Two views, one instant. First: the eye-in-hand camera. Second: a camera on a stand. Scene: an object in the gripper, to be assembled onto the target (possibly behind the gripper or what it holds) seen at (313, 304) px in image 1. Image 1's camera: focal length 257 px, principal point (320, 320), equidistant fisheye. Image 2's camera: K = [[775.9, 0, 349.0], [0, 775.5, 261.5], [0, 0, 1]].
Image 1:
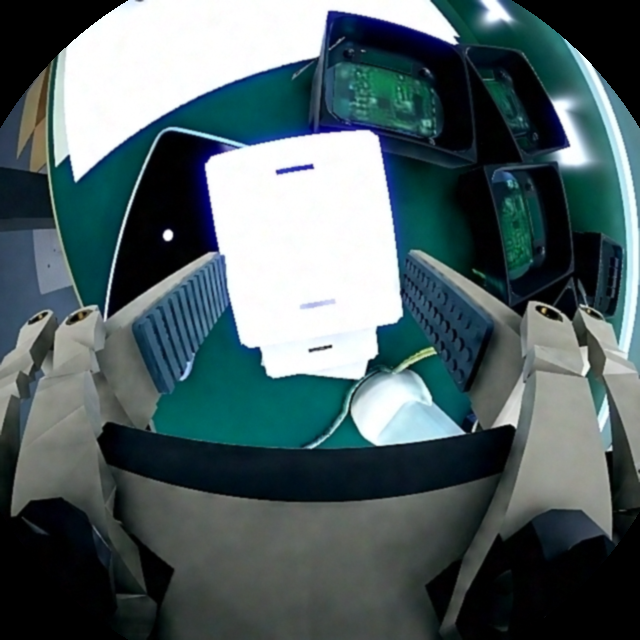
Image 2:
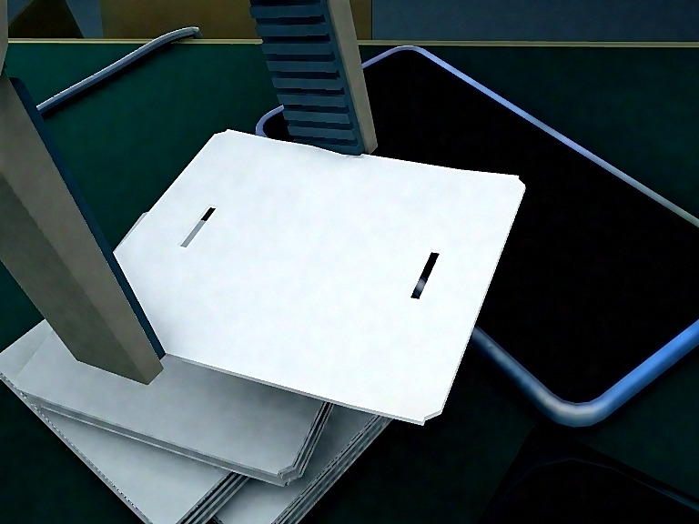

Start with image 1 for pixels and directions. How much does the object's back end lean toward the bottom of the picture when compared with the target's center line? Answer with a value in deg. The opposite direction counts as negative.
+1
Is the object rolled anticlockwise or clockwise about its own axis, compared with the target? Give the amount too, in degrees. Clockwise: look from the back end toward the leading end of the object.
0°
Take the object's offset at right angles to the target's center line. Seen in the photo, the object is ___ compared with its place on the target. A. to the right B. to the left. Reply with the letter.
B
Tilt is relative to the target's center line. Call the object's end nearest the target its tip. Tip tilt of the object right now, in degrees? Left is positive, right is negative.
-3°
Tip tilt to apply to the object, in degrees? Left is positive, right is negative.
+3°
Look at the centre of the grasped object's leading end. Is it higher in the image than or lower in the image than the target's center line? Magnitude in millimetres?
Higher, 35 mm
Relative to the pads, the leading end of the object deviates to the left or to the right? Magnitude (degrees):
Can't tell exactly from this view: somewhere between 22° left and 17° right. I'd look again from closer, or from another side.
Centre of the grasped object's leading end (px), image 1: (306, 236)
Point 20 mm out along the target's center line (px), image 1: (317, 314)
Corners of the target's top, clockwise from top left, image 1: (236, 244), (364, 222), (378, 357), (268, 379)
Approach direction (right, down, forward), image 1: [-0.12, -0.29, 0.95]
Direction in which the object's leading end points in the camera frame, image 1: [-0.06, -0.30, 0.95]
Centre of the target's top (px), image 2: (206, 320)
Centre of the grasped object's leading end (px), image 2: (306, 252)
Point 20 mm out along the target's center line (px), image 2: (184, 269)
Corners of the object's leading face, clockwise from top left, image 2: (243, 138), (500, 180), (400, 422), (86, 333)
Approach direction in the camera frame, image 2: [0.12, 0.67, 0.74]
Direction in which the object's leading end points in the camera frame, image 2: [0.10, 0.71, 0.70]
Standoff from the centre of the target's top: 36 mm
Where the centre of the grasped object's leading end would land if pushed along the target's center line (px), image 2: (331, 353)
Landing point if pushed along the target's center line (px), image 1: (301, 238)
